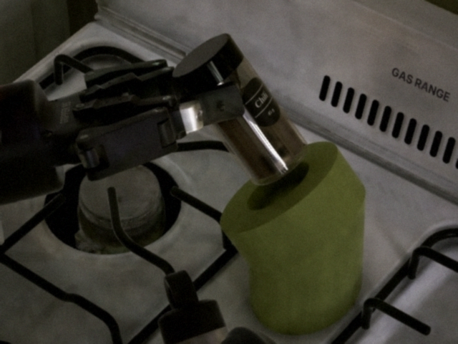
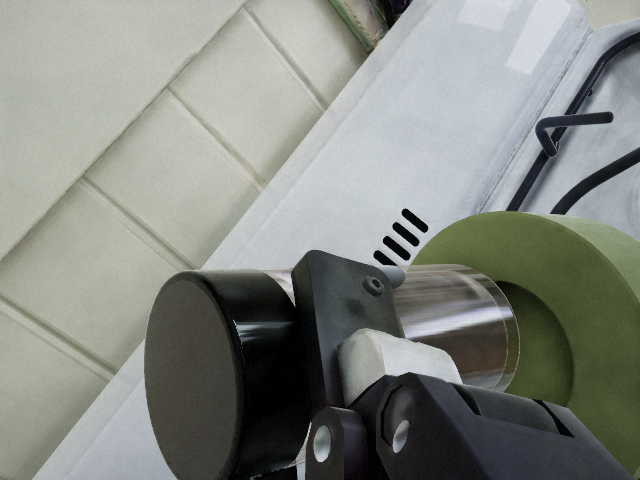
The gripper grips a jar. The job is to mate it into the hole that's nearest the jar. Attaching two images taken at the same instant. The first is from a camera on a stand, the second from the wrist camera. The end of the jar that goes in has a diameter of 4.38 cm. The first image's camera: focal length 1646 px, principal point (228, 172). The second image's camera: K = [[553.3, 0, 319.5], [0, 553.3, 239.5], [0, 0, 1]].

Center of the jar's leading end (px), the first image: (281, 165)
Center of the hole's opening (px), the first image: (277, 185)
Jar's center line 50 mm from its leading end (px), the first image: (237, 105)
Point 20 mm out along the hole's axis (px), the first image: (260, 162)
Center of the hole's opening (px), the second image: (496, 358)
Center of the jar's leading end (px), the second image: (458, 334)
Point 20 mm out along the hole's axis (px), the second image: (457, 367)
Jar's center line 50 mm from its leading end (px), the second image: (337, 354)
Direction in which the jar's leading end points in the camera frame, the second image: [0.77, 0.01, 0.64]
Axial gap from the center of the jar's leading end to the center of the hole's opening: 11 mm
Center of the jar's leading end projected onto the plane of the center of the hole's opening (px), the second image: (479, 331)
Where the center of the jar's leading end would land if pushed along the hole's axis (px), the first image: (290, 177)
